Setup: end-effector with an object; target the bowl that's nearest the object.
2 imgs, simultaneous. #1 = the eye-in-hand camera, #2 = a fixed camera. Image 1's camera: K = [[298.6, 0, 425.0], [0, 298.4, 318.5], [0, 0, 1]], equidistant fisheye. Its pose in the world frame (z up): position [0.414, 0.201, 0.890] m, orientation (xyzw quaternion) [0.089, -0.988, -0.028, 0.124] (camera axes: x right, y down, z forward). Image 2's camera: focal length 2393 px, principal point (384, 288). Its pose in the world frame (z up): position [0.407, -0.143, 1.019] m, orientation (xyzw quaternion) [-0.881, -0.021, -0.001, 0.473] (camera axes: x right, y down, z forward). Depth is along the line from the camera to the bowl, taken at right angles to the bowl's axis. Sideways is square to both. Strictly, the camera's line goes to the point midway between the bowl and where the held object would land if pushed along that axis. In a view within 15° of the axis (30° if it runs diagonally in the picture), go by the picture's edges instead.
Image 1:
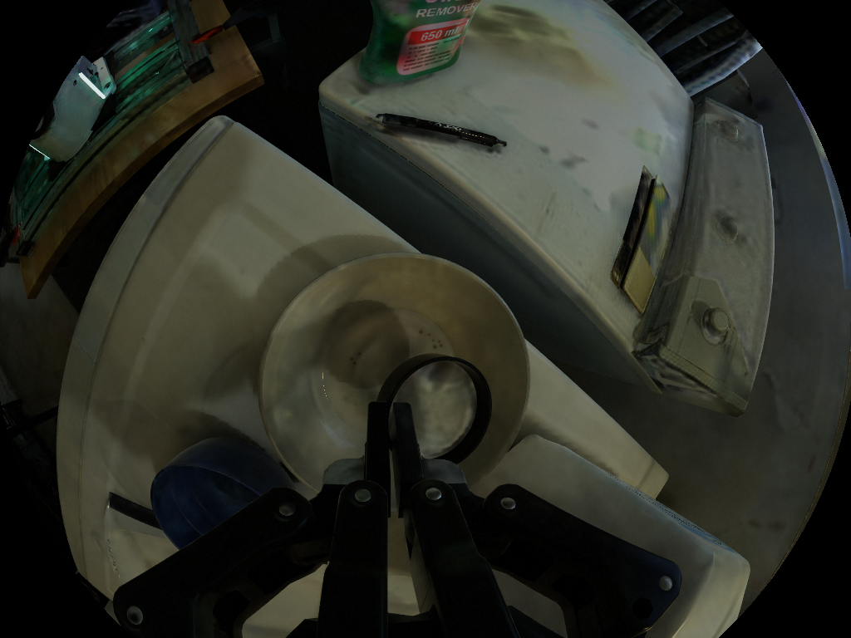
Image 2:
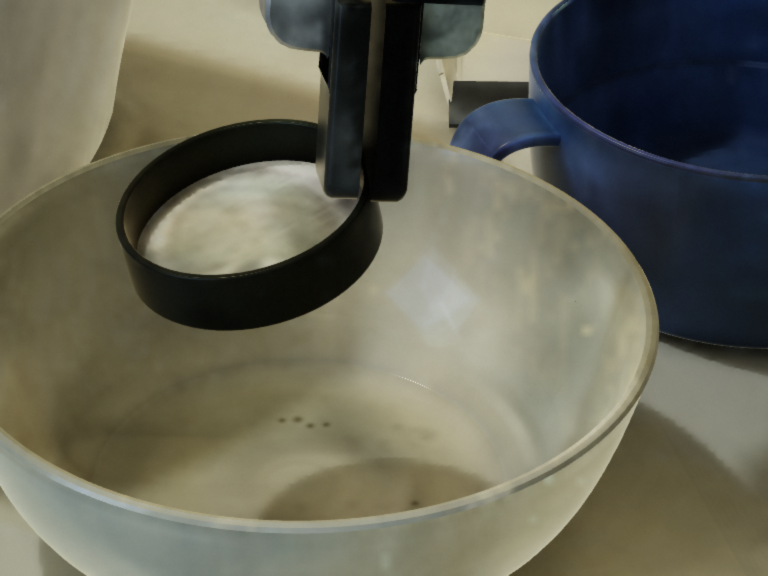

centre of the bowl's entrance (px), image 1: (404, 402)
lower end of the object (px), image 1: (428, 408)
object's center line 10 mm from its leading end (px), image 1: (439, 415)
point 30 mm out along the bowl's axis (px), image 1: (417, 429)
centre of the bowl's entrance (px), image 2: (299, 302)
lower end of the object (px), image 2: (257, 248)
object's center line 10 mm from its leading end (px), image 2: (246, 207)
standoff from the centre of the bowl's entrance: 14 mm
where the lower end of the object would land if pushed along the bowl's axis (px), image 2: (257, 309)
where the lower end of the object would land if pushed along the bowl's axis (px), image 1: (421, 398)
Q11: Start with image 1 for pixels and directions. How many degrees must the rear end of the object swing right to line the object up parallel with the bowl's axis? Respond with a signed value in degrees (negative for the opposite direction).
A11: -12
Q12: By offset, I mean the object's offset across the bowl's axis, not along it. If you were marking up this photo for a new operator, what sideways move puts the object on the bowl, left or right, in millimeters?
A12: Left, 8 mm
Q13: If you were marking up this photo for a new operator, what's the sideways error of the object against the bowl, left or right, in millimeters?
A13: Right, 8 mm
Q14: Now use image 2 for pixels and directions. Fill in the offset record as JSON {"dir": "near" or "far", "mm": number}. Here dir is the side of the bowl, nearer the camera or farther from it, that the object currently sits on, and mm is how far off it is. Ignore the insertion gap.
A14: {"dir": "near", "mm": 2}
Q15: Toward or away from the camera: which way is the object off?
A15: Toward the camera
